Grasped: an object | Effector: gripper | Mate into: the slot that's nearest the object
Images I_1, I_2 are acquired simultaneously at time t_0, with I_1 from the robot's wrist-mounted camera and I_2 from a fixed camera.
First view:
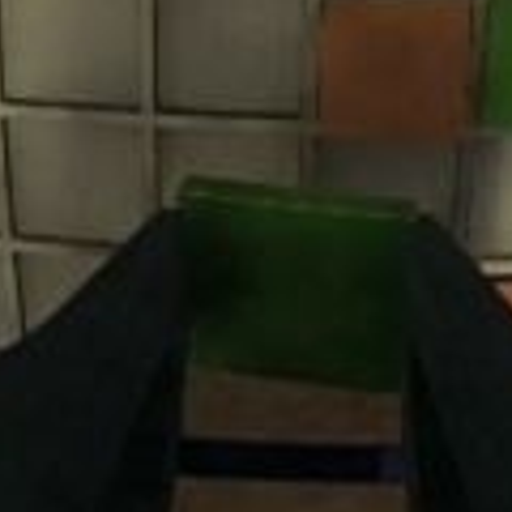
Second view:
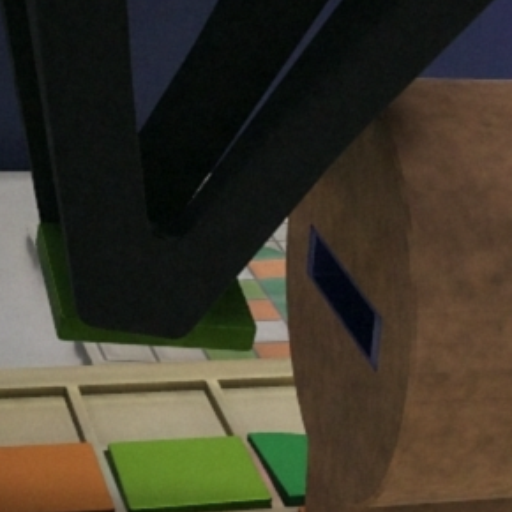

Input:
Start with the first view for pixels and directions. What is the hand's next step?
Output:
Swing the object's back end 6 degrees further from the camera, pivoting on its leading end. Roll it 7 degrees anticlockwise, as seen from its back end. Move the object 2.9 mm to the left. Then guide it straight in.
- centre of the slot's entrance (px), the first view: [269, 461]
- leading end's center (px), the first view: [294, 373]
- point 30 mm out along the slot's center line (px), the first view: [271, 267]
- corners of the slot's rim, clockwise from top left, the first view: [159, 438], [383, 447], [385, 480], [151, 471]
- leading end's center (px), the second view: [236, 291]
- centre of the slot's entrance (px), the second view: [342, 294]
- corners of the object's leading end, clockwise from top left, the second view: [221, 234], [258, 329], [253, 352], [216, 257]
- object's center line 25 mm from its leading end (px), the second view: [56, 277]
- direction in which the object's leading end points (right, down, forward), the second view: [0.91, 0.06, 0.40]
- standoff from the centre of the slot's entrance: 14.5 mm
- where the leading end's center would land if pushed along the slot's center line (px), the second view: [336, 289]
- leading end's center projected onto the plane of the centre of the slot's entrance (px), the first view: [292, 459]
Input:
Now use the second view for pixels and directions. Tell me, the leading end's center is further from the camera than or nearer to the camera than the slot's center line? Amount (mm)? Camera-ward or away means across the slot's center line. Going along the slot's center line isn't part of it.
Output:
further, 2.8 mm
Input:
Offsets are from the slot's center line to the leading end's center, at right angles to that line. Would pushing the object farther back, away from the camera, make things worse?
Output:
Yes
